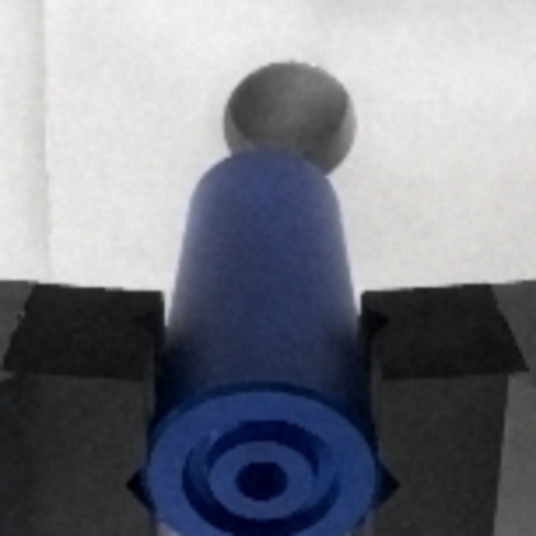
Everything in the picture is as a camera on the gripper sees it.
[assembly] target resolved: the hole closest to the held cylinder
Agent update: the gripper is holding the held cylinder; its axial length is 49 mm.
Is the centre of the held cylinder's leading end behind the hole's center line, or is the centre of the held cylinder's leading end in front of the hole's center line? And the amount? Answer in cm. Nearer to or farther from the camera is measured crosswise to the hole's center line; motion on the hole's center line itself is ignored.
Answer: behind, 0.2 cm
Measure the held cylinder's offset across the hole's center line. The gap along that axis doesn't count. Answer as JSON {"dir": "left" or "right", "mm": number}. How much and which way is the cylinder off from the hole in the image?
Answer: {"dir": "left", "mm": 3}
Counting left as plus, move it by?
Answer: -3 mm
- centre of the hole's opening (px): x=290, y=124
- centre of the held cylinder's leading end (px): x=264, y=216
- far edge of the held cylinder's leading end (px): x=267, y=283
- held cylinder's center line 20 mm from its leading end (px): x=263, y=298
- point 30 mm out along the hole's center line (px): x=297, y=205
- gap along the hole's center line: 2.6 cm
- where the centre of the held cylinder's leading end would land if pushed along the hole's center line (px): x=263, y=143
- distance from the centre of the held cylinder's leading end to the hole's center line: 0.4 cm
